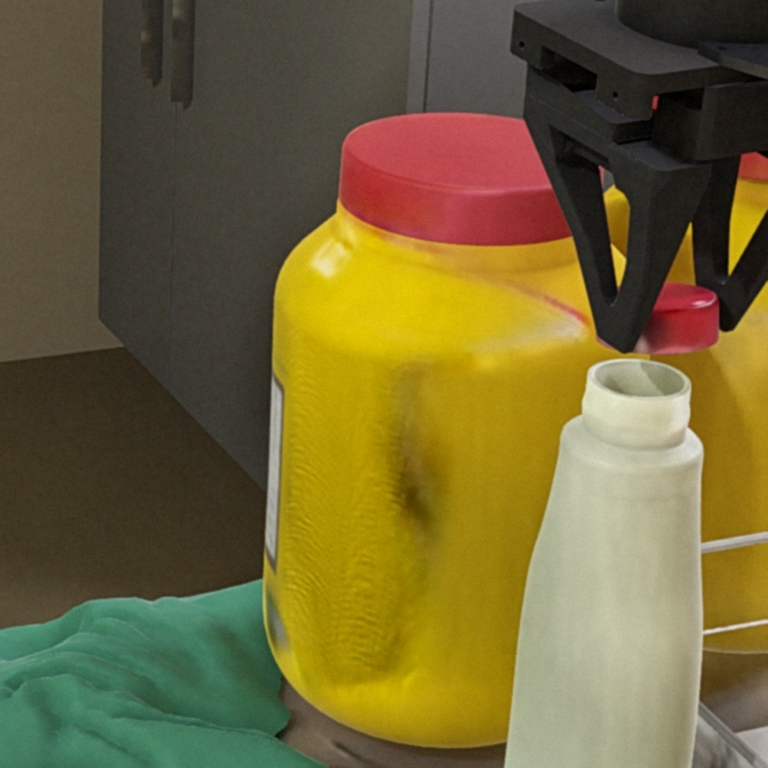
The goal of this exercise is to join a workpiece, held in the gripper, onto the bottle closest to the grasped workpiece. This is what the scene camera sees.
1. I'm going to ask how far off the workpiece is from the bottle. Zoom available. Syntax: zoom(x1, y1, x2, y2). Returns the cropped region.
zoom(518, 220, 768, 470)
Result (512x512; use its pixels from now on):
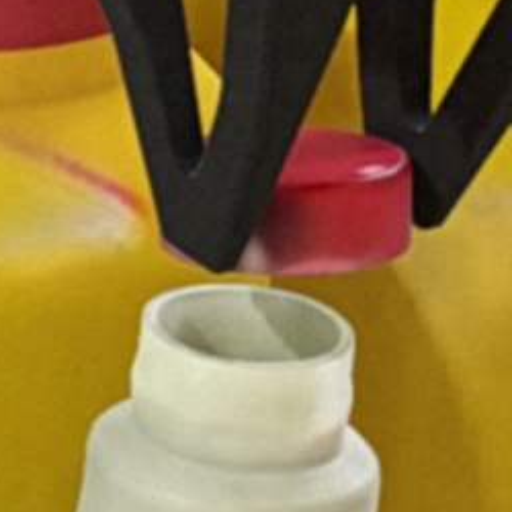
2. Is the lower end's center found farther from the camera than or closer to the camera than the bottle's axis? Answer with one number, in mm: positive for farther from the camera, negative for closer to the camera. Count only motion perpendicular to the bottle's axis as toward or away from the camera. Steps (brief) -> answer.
Lower end at (285, 241), bottle at (248, 324)
Gap along the axis ≈ 16.3 mm
Pushed straight on, it lands at (273, 339)
Its miss has a component of 12.6 px closer to the camera
Scale that way ≈ 2.5 px/mm
Offset = 12.6 / 2.5 = 5.0 mm
=> -5.0
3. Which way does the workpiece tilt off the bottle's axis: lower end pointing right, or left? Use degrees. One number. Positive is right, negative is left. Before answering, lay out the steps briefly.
Lower end at (285, 241)
10 mm back along its center line: (285, 178)
If it were straight, that would be at (292, 181)
The difference has a component of 6.9 px left
At about 6.62 px/mm, that's 6.9 / 6.62 = 1.0 mm
Its back end leans asin(1.0 / 10) = 6° that way, so its lower end points right
=> +6
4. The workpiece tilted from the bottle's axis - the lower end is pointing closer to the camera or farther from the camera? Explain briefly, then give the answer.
If it were straight, the workpiece would be seen about 68° from end-on
It's seen about 74° from end-on
Its back end leans 74 - 68 = 6° farther from the camera, so its lower end points closer to the camera
=> Closer
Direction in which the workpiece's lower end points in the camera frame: [0.03, 0.96, 0.29]
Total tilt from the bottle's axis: 8 degrees
